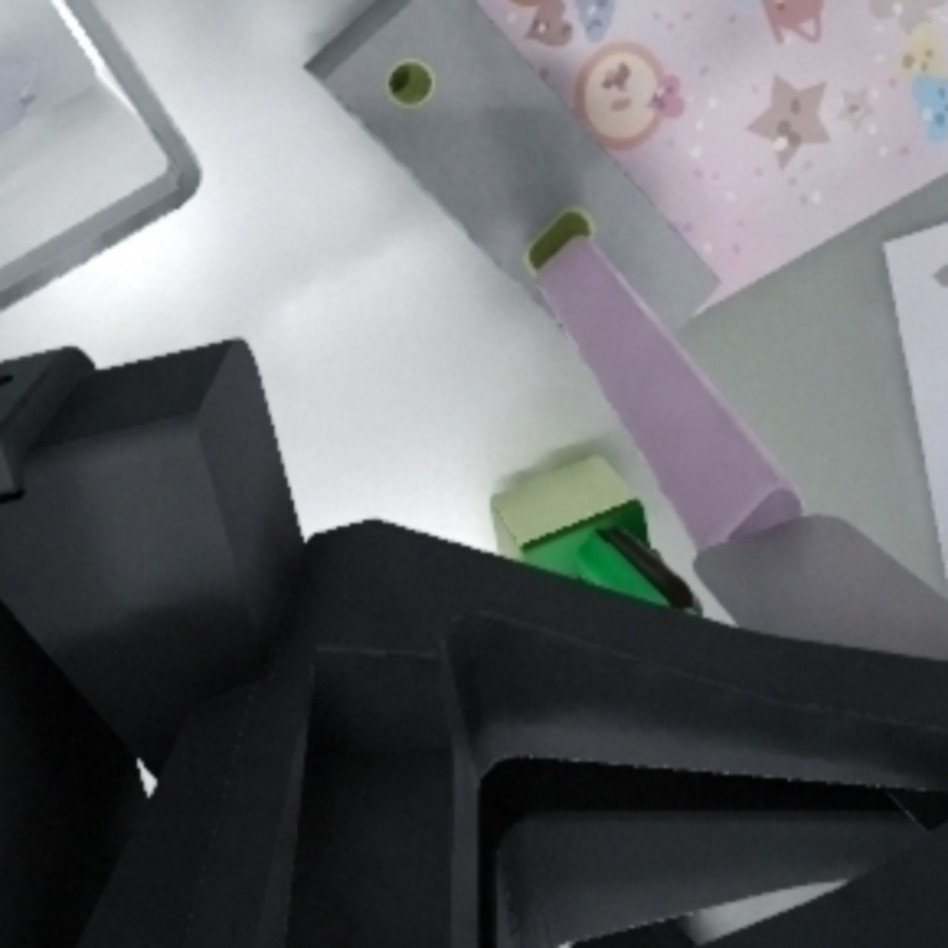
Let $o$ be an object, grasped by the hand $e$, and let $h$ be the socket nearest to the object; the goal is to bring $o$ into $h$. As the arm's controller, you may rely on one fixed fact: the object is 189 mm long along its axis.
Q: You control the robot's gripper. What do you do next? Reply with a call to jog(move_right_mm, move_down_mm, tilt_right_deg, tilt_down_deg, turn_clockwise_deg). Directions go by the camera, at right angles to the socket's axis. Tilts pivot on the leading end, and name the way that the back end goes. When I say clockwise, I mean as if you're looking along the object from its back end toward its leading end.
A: jog(0.8, -2.7, 7, -4, 0)

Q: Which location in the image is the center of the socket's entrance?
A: (560, 243)

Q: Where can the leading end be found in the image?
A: (564, 261)

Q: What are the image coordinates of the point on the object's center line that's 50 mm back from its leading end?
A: (629, 354)

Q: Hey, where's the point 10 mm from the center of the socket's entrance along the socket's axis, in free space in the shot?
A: (575, 254)

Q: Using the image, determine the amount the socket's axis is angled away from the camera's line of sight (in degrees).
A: 24.4°

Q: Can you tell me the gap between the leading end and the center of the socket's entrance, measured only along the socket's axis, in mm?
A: 4.9 mm

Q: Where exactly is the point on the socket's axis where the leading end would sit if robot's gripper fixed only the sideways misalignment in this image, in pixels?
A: (567, 248)

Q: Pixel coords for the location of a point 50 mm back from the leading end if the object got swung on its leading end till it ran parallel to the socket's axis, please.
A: (661, 331)

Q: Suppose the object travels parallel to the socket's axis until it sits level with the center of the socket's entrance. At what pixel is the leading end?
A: (557, 255)
